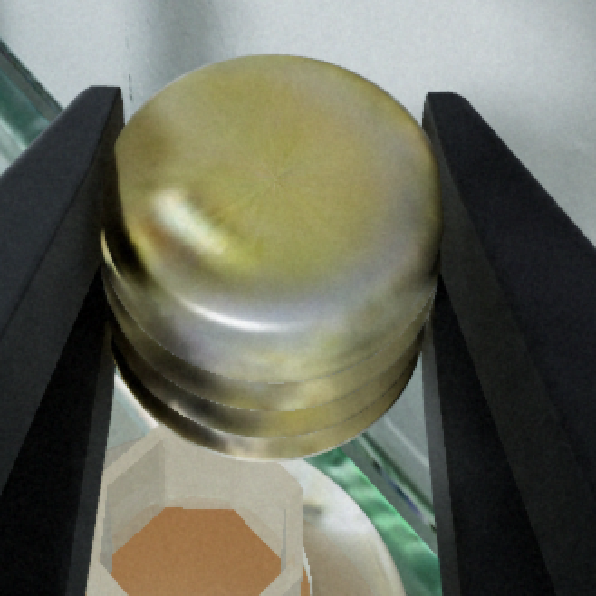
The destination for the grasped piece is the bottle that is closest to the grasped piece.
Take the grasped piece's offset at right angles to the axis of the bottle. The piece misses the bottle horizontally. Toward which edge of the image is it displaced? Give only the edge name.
right

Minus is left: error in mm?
5.5 mm
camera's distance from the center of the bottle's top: 13.8 cm

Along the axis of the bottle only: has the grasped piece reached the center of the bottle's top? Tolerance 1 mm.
no
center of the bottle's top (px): [194, 525]
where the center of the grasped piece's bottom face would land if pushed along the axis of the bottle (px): [255, 464]

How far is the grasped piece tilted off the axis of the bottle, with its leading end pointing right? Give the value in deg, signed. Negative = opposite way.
1
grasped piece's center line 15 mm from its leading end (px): [270, 201]

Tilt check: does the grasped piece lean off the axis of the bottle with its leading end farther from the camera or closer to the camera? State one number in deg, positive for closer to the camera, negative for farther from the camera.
-4

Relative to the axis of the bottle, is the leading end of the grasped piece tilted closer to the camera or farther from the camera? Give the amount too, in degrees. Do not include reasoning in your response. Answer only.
farther, 4°
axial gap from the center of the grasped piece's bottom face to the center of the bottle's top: 26.7 mm
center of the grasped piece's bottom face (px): [265, 303]

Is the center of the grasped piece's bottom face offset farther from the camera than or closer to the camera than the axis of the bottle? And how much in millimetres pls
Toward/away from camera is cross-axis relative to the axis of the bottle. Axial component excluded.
farther, 6.0 mm

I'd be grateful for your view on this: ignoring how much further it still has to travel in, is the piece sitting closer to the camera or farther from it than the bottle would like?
farther
